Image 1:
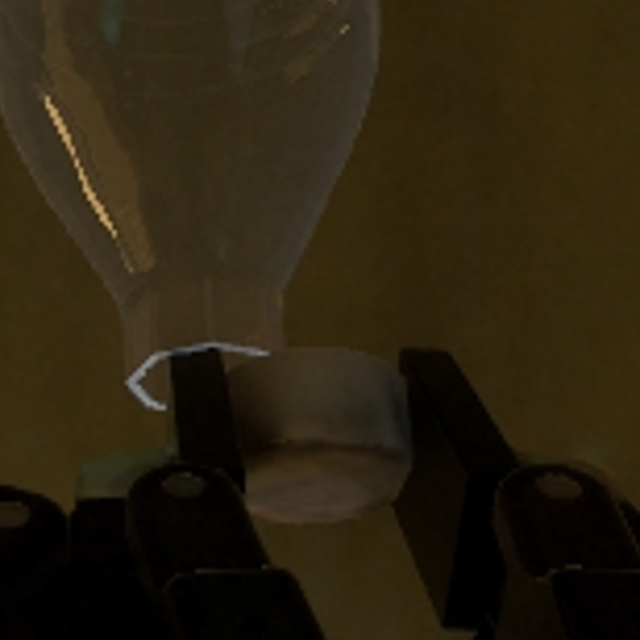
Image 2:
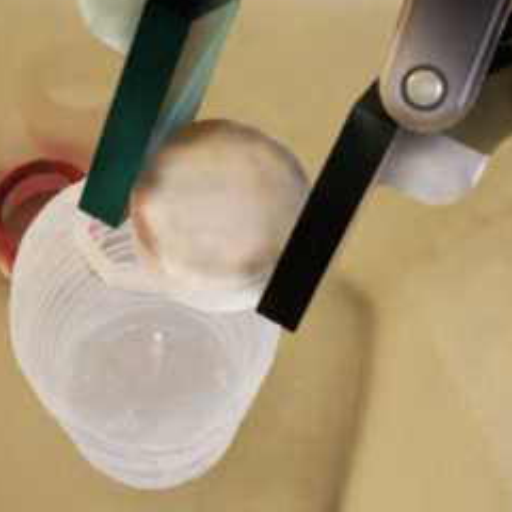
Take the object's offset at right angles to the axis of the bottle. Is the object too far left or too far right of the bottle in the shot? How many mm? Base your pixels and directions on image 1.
Right, 14 mm

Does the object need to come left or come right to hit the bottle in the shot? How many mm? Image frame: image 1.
Left, 14 mm

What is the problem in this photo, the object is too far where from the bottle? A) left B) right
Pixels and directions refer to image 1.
B

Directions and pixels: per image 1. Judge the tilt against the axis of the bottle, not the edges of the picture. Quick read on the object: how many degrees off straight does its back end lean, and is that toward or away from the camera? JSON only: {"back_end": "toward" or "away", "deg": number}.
{"back_end": "toward", "deg": 4}

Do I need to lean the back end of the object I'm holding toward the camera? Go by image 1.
No.

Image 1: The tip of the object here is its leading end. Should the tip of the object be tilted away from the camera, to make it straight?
No
